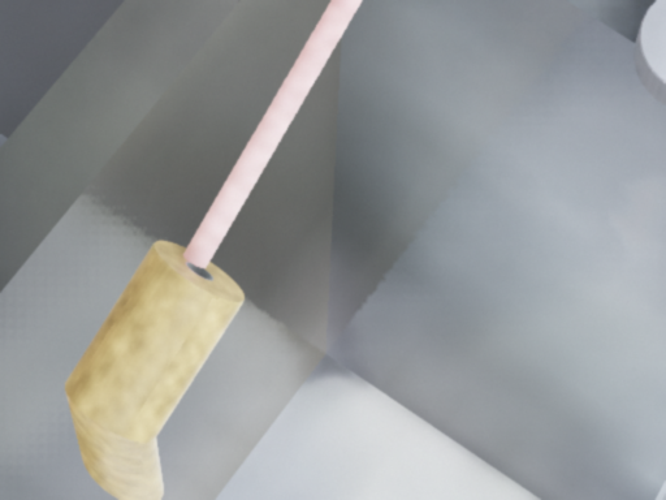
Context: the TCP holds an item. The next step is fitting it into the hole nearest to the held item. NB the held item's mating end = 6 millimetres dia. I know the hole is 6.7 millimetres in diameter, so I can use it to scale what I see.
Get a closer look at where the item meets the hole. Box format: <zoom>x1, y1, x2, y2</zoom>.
<zoom>130, 150, 270, 290</zoom>
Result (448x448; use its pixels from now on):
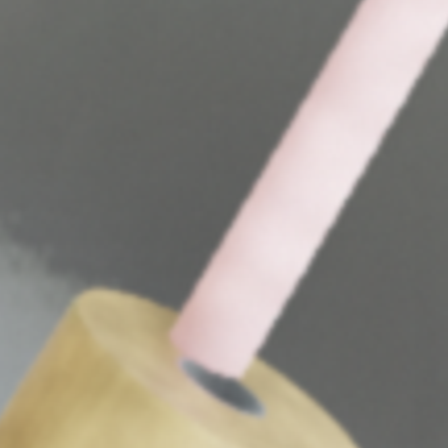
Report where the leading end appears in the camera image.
x=205, y=355
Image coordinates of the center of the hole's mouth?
x=221, y=386
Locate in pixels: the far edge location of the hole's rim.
x=228, y=375
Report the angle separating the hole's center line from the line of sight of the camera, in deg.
75
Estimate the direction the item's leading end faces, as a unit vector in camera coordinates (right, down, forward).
[-0.50, 0.83, 0.23]
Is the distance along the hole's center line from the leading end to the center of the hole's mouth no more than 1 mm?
Yes
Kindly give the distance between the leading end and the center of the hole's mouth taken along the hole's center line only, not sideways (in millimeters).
1
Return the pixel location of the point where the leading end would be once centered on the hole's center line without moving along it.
x=226, y=379
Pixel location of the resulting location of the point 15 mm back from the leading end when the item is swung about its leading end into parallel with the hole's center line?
x=316, y=181
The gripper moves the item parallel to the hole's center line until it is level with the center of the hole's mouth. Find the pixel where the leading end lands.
x=200, y=362
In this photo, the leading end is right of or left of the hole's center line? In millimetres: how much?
2 mm left
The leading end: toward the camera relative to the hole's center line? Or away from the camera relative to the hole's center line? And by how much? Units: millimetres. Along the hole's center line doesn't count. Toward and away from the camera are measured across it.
2 mm away
